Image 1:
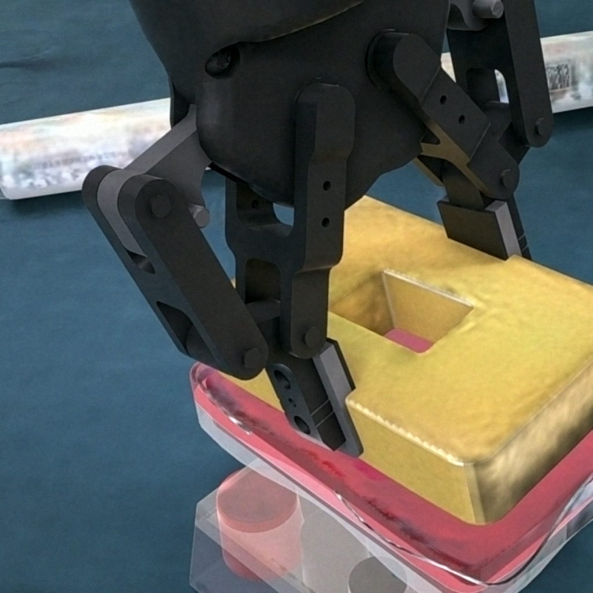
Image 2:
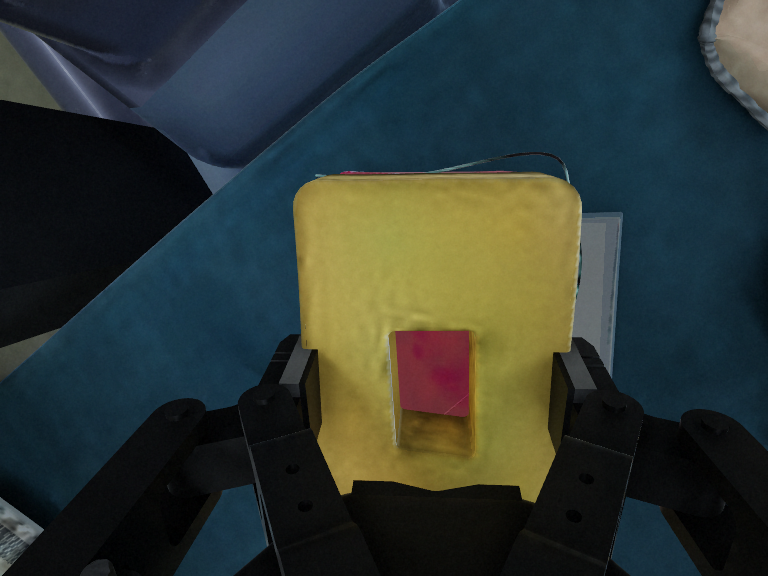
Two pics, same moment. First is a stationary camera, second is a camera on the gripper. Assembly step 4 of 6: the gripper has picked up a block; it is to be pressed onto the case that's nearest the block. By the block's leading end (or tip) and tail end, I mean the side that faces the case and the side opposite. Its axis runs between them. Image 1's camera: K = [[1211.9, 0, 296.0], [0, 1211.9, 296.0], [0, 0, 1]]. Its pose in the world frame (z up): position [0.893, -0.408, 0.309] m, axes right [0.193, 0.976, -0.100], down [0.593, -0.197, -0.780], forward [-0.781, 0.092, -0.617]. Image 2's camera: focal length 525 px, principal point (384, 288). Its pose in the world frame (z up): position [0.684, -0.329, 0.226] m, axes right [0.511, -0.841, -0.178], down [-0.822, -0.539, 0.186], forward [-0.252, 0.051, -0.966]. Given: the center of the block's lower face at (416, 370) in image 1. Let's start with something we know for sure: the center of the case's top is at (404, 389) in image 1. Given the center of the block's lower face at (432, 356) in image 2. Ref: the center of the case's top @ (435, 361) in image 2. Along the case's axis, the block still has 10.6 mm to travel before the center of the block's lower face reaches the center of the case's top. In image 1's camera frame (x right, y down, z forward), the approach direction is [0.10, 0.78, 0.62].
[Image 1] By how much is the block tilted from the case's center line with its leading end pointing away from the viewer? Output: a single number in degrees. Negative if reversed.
0

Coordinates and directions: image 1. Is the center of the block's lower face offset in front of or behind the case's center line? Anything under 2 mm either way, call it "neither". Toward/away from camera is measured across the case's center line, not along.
In front

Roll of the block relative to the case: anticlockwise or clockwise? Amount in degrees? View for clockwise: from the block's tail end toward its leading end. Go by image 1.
0 deg

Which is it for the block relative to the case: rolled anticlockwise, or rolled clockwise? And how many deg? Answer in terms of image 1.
0 deg

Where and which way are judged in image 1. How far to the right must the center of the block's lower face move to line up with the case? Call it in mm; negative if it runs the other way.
-4.0

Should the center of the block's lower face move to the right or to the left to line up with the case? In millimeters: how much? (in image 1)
Left, 4.0 mm

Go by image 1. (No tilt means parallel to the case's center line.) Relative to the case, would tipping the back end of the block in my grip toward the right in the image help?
Yes

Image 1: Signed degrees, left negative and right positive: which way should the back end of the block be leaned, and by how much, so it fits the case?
+8°
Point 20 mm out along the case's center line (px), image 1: (401, 339)
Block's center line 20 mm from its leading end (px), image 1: (404, 320)
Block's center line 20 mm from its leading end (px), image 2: (432, 384)
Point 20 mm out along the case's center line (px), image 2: (430, 383)
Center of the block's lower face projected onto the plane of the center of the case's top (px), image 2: (435, 346)
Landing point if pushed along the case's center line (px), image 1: (418, 396)
